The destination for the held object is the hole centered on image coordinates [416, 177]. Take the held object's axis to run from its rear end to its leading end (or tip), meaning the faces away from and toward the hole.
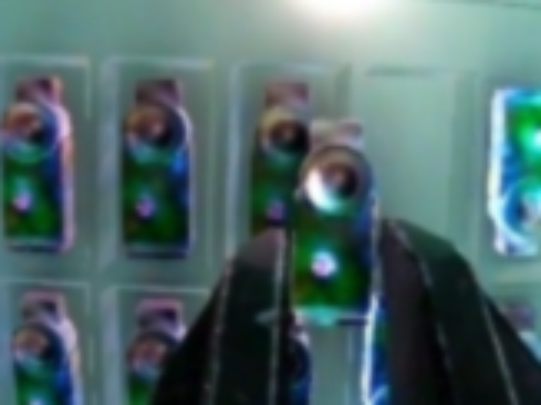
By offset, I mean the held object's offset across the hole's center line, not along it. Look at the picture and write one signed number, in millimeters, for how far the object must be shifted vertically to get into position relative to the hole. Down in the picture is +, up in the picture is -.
-6 mm
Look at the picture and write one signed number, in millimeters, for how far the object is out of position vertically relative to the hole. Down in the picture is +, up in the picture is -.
+6 mm
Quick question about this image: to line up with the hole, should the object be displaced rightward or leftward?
It should be displaced rightward.
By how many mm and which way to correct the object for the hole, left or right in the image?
17 mm right
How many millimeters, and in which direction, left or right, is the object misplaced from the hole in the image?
17 mm, left
